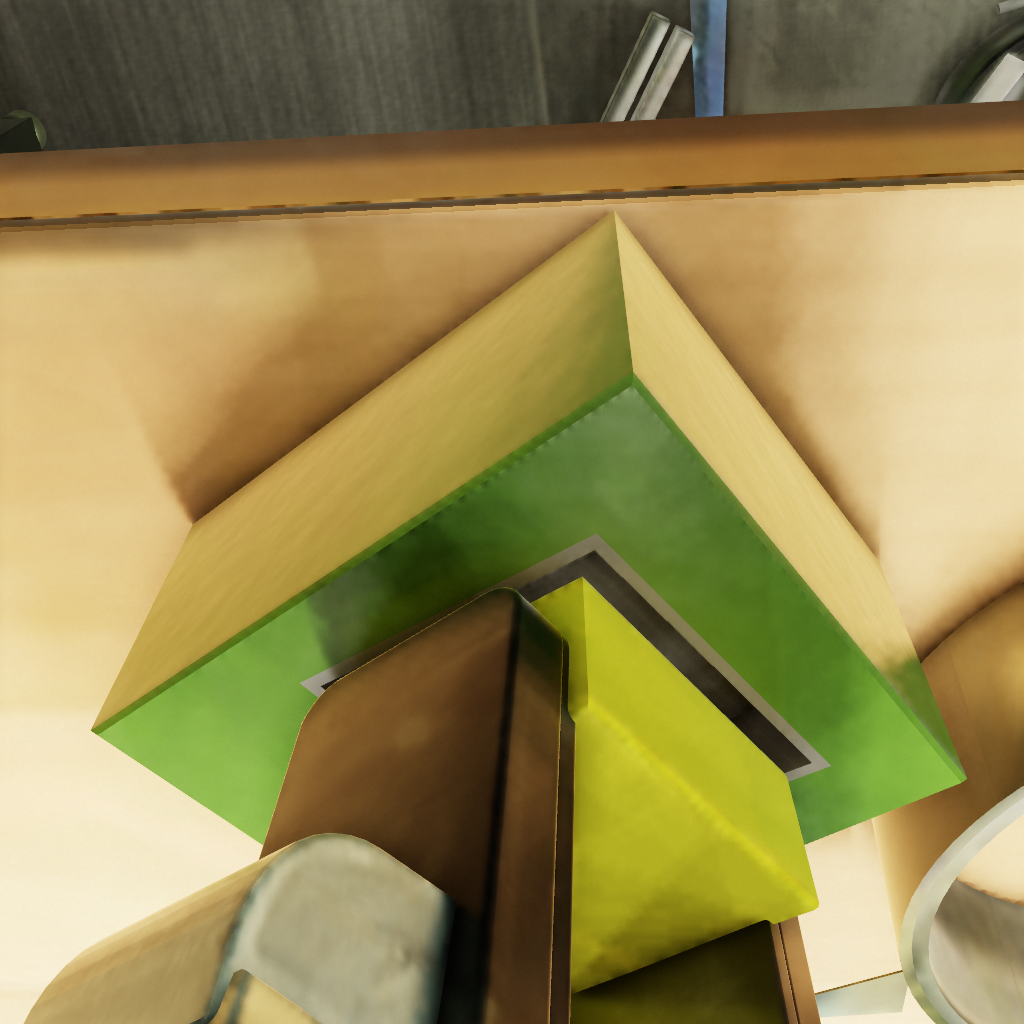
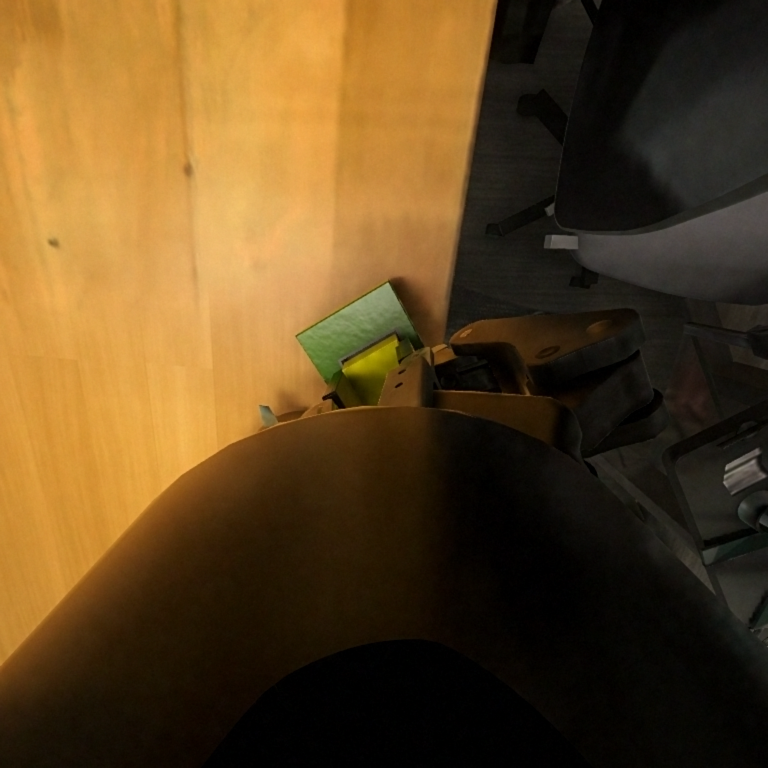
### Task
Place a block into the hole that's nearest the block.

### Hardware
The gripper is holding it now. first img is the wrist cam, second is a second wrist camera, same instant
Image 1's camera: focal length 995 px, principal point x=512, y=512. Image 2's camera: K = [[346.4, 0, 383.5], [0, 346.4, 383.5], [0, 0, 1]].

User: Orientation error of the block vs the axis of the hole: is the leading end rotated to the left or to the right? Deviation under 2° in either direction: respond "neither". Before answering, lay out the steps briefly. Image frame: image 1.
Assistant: Leading end at x=564, y=734
10 mm back along its center line: x=565, y=827
If it were straight, that would be at x=564, y=830
The difference has a component of 1.7 px to the right
At about 12.38 px/mm, that's 1.7 / 12.38 = 0.1 mm
Its tail end leans asin(0.1 / 10) = 1° that way, so its leading end points to the left
Answer: neither
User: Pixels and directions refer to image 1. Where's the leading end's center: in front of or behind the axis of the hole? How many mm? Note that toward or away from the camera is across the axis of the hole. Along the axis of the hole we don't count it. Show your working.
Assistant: Image 1: leading end at x=564, y=734, hole at x=570, y=725
Image 2: leading end at x=380, y=370, hole at x=380, y=371
Let g be the gap along the axis, d the offset away from image 1's camera, and s the offset to the right in image 1
s ≈ -0.6 mm
In image 1 it looks 0.8 mm out along the axis: 0.75 g + 0.66 d = 0.8
In image 2 it looks 0.1 mm across the axis (right is positive): -1.0 d - 0.06 s = 0.1
Solving: g = 1.1 mm, d = -0.1 mm
Answer: In front, 0.1 mm
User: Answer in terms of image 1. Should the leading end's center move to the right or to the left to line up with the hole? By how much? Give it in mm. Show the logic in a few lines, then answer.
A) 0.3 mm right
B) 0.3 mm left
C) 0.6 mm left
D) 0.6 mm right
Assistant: Leading end at x=564, y=734, hole at x=570, y=725
Gap along the axis ≈ 1.2 mm
Pushed straight in, it lands at x=563, y=724
Its miss has a component of 6.9 px to the left
Scale that way ≈ 11.12 px/mm
Offset = 6.9 / 11.12 = 0.6 mm
Answer: D
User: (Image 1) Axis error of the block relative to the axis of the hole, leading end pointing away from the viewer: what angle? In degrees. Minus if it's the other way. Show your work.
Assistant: Leading end at x=564, y=734
10 mm back along its center line: x=565, y=827
If it were straight, that would be at x=564, y=830
The difference has a component of 2.8 px toward the viewer
At about 7.62 px/mm, that's 2.8 / 7.62 = 0.4 mm
Its tail end leans asin(0.4 / 10) = 2° that way, so its leading end points away from the viewer
Answer: 2
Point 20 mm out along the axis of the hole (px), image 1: x=572, y=932
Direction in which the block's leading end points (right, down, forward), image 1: [0.03, -0.56, 0.83]
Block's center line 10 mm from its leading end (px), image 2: x=381, y=377
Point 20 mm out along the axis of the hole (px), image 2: x=379, y=383
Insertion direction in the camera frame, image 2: [0.01, -0.32, 0.95]
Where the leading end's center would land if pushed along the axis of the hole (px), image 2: x=380, y=370
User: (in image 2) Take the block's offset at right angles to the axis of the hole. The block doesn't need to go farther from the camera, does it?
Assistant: Yes, it does.
